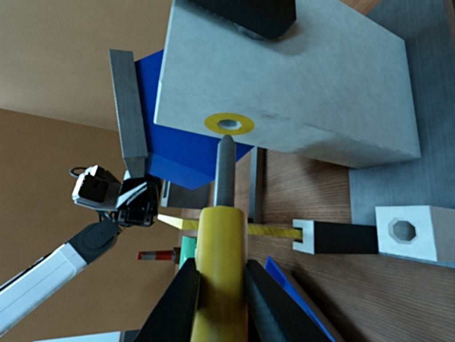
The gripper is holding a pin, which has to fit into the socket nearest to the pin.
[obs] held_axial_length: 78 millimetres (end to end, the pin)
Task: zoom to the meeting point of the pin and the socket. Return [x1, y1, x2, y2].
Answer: [160, 70, 290, 200]
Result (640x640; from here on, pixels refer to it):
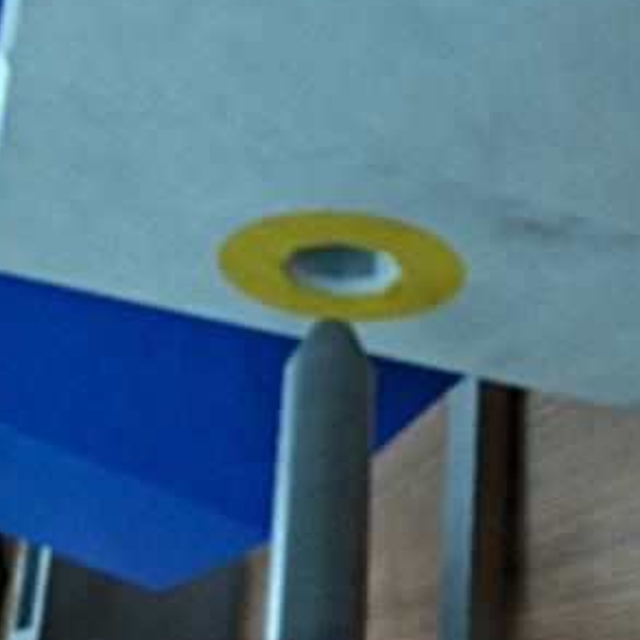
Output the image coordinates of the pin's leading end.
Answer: (332, 330)
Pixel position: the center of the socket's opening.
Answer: (340, 272)
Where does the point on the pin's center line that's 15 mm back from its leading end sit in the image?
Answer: (325, 467)
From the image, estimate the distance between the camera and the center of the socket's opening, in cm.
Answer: 10.7 cm
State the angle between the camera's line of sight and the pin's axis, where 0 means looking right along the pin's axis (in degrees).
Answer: 50
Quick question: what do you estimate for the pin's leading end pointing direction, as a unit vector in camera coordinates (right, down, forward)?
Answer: [0.04, -0.86, 0.51]
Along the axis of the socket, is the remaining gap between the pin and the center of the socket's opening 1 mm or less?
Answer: no
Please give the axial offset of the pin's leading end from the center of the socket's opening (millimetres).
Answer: 10.3
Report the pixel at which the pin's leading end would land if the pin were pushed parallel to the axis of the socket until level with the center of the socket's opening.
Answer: (340, 228)
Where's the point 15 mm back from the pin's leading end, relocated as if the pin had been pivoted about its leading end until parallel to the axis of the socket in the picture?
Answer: (321, 487)
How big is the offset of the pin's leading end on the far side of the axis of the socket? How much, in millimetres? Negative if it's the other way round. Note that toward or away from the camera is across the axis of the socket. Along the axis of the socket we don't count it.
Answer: -9.3
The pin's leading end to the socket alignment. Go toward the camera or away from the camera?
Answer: away
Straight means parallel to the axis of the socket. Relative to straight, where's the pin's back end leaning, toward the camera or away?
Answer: It's leaning toward the camera.
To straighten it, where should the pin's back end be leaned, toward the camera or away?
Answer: It should be leaned away from the camera.
